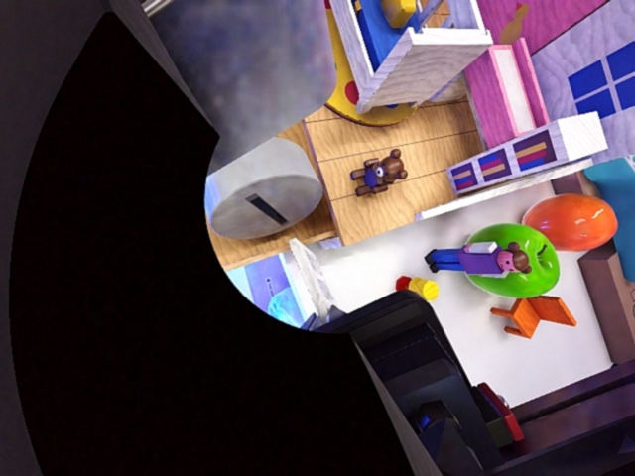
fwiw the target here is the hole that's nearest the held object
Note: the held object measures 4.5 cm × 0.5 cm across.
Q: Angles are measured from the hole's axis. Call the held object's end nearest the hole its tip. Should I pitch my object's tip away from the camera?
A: No.
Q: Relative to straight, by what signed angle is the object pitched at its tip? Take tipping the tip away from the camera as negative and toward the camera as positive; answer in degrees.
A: -6°
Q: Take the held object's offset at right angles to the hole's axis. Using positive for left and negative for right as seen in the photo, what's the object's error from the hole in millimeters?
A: -10.5 mm
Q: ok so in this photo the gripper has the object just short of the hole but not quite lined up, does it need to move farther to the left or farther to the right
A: farther to the left
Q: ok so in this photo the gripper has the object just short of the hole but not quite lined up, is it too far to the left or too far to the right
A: too far to the right
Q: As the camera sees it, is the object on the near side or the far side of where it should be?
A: the far side
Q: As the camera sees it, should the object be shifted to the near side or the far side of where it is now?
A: the near side
